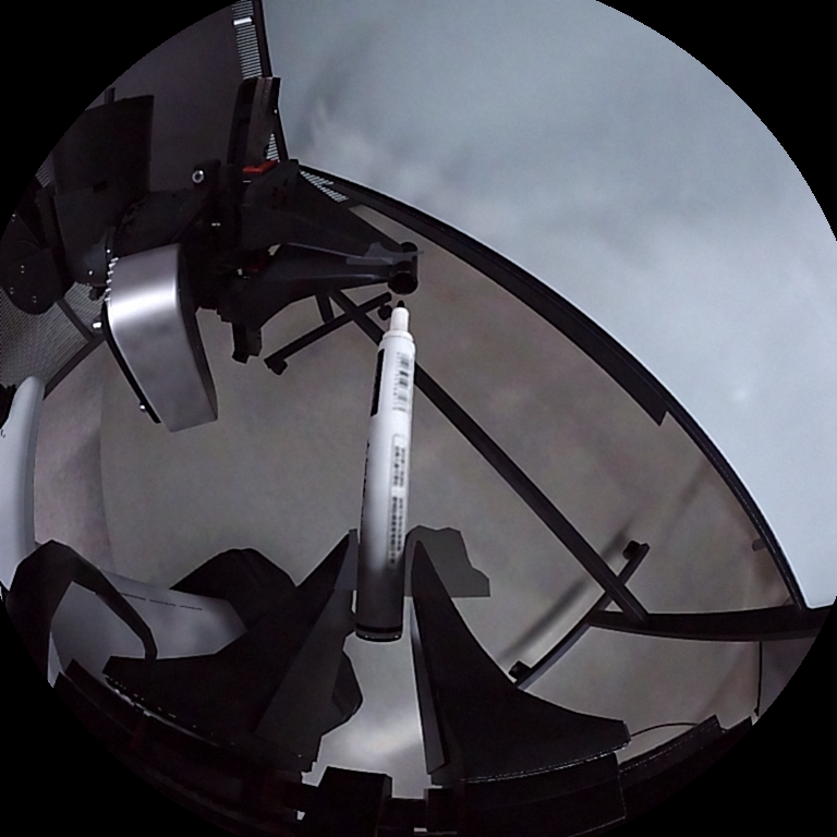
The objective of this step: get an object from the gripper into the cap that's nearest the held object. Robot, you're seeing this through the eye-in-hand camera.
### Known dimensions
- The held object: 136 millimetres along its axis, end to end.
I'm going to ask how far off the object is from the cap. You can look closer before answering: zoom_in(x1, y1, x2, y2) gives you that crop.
zoom_in(340, 270, 450, 380)
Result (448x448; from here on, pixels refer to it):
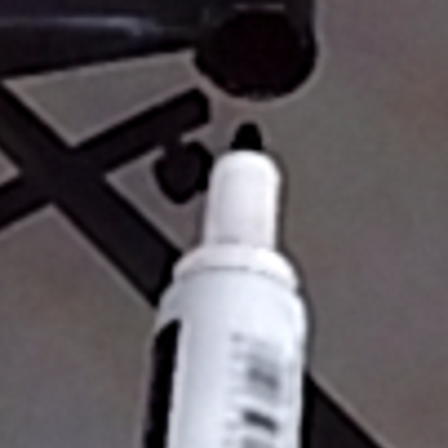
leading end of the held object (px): (249, 124)
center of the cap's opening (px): (256, 53)
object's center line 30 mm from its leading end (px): (229, 337)
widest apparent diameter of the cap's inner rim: 99 px
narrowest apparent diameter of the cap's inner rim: 81 px
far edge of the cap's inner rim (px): (251, 93)
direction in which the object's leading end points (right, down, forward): [0.04, -0.92, 0.39]
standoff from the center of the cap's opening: 10 mm
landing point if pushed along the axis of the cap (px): (255, 75)
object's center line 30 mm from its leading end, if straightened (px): (227, 303)
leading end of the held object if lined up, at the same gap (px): (250, 101)
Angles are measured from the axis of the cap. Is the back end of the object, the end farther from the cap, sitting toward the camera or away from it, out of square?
Away from it
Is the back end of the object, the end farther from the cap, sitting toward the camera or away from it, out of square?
Away from it
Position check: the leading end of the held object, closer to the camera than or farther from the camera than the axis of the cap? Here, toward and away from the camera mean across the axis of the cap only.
farther
